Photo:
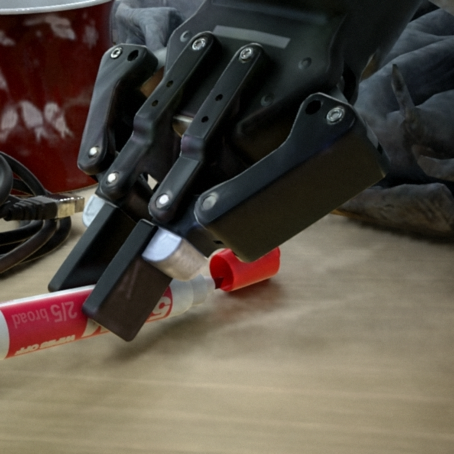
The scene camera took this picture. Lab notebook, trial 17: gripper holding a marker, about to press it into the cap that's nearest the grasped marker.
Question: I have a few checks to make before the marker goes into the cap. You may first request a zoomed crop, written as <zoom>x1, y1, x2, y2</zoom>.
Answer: <zoom>150, 220, 270, 340</zoom>
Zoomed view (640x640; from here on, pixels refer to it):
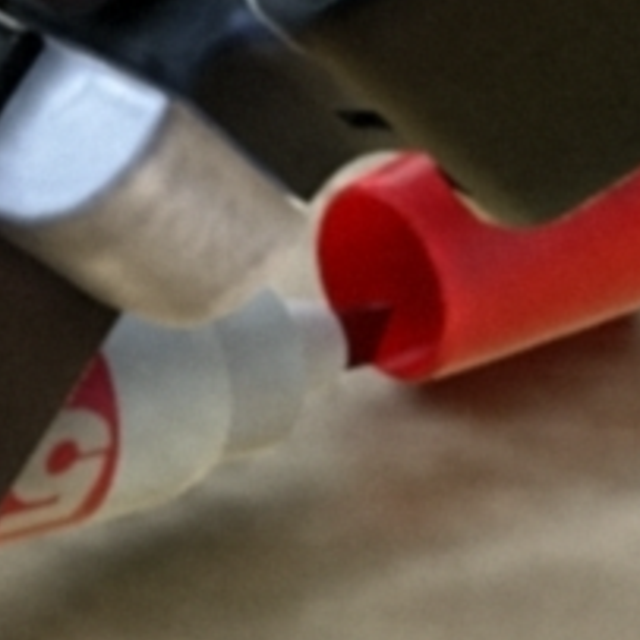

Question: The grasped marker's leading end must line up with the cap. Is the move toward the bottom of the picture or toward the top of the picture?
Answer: up

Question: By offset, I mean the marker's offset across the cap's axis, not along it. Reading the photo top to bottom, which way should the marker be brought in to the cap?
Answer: Toward the top

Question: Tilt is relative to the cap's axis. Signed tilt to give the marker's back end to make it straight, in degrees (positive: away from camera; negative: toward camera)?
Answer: +4°

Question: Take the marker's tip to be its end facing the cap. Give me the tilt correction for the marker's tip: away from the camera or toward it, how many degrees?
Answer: Toward the camera, 4°

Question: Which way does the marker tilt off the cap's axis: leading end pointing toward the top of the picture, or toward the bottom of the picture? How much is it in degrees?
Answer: down, 9 deg

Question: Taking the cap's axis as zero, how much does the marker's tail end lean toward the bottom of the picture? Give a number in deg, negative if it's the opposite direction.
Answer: -9

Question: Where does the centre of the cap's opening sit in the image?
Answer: (382, 283)

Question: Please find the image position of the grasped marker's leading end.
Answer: (384, 319)

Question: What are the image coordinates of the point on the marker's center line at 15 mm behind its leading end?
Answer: (225, 354)

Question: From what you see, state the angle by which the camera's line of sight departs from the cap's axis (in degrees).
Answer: 54 deg

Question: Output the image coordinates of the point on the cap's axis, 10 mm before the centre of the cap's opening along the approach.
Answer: (278, 328)

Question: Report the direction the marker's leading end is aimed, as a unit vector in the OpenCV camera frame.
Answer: [0.75, -0.12, 0.65]

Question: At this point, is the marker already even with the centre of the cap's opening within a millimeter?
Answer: yes

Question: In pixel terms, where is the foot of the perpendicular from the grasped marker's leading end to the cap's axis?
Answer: (373, 287)

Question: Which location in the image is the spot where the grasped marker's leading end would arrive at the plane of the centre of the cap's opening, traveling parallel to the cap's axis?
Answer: (393, 315)
